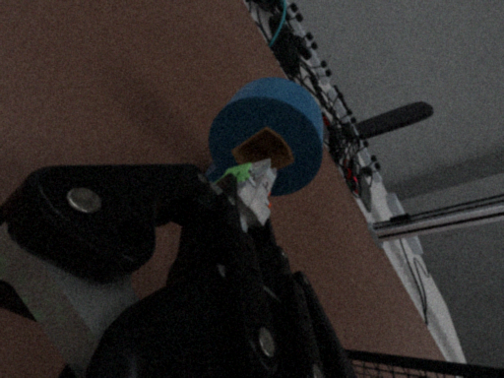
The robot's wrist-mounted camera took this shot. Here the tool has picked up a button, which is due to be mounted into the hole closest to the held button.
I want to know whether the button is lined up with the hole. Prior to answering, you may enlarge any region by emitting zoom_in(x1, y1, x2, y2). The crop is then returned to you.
zoom_in(170, 90, 300, 220)
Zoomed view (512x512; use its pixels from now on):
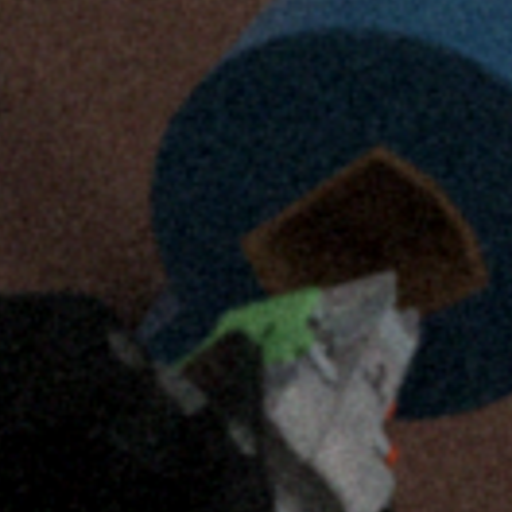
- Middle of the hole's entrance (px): (361, 261)
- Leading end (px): (339, 308)
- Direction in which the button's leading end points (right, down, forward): [0.36, -0.70, 0.61]
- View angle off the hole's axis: 37°
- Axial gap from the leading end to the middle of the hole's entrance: 8.6 mm
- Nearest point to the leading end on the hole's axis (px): (352, 286)
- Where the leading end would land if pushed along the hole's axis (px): (348, 283)

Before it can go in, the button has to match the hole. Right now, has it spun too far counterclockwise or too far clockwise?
clockwise

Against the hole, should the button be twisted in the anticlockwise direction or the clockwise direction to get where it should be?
anticlockwise

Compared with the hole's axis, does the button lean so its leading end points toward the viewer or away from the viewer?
Toward

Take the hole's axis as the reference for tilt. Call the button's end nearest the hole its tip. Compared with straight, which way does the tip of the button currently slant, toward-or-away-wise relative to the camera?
Toward the camera

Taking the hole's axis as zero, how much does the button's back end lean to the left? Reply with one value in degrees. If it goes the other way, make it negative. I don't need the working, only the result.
5

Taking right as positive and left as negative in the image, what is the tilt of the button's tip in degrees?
5°

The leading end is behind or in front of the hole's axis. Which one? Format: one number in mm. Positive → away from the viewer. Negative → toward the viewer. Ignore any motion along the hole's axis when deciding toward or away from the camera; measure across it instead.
6.5

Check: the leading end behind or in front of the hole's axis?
Behind

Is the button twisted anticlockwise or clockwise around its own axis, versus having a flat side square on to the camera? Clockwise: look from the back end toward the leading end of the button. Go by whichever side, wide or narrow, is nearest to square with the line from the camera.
Clockwise

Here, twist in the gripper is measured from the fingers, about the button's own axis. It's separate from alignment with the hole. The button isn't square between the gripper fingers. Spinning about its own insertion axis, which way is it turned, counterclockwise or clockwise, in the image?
clockwise

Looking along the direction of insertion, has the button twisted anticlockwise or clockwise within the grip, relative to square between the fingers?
clockwise
